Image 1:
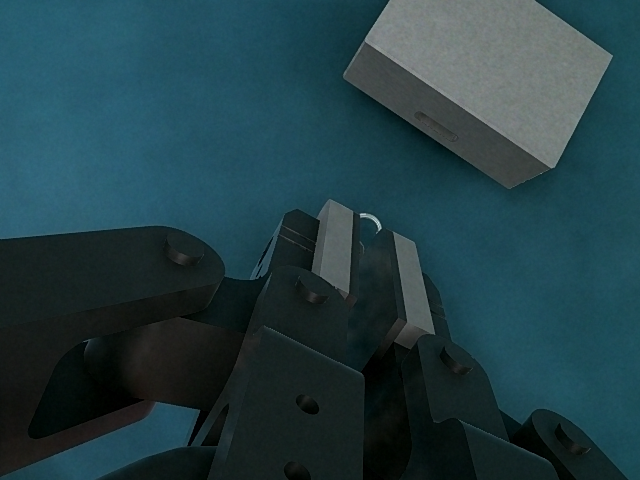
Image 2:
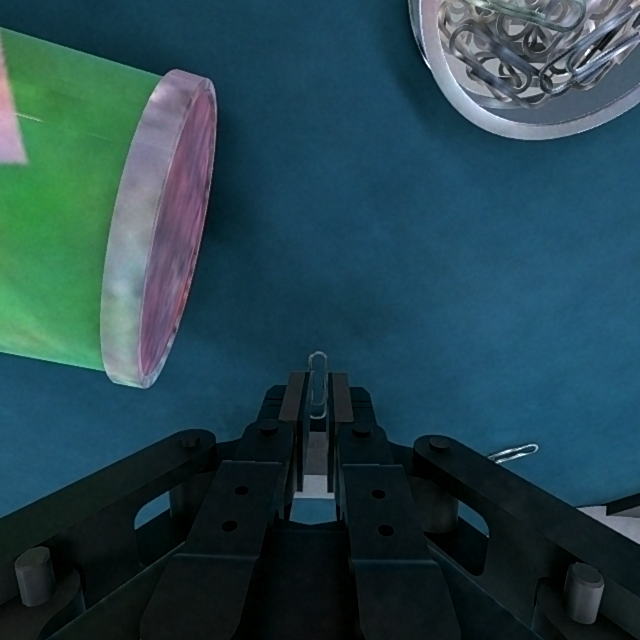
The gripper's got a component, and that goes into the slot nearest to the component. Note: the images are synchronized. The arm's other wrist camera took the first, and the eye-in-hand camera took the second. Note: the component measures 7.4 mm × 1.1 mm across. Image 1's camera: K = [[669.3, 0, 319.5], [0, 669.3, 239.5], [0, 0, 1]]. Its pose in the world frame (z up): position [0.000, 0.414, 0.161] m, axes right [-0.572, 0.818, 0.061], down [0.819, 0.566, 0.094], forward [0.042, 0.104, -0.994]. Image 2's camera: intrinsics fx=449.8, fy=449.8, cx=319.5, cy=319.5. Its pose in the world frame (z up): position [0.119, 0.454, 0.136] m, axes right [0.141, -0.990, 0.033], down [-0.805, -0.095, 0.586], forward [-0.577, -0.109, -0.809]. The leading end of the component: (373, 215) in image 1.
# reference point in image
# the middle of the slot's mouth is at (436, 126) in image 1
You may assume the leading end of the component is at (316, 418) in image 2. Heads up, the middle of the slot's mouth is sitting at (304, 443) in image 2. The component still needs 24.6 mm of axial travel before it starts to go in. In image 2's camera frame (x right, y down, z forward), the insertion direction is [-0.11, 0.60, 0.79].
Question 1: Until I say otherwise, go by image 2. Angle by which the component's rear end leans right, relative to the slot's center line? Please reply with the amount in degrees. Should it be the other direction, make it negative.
-8
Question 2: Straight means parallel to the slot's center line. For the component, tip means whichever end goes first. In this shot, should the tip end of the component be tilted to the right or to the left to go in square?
It should be tilted to the left.
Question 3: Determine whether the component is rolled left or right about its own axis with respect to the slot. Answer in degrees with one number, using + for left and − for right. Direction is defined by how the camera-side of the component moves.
5
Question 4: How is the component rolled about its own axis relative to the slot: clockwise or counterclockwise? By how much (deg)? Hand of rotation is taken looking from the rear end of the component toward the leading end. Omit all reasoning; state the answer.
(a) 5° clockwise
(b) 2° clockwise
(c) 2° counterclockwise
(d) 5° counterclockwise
a
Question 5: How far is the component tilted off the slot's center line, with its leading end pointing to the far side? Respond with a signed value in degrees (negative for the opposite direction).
-26
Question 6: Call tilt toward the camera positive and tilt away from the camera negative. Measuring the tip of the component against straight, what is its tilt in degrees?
+26°
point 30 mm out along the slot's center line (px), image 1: (368, 242)
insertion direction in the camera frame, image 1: [0.50, -0.83, 0.25]
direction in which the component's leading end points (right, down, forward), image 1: [0.51, -0.83, -0.22]
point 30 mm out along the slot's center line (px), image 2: (312, 411)
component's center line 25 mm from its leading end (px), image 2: (319, 359)
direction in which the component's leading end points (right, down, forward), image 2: [-0.05, 0.90, 0.44]
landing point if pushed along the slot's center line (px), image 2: (309, 444)
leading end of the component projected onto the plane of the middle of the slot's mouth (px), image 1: (429, 121)
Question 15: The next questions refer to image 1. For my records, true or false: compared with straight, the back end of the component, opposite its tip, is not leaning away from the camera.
False
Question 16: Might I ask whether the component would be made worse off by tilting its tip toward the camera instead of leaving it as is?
Yes
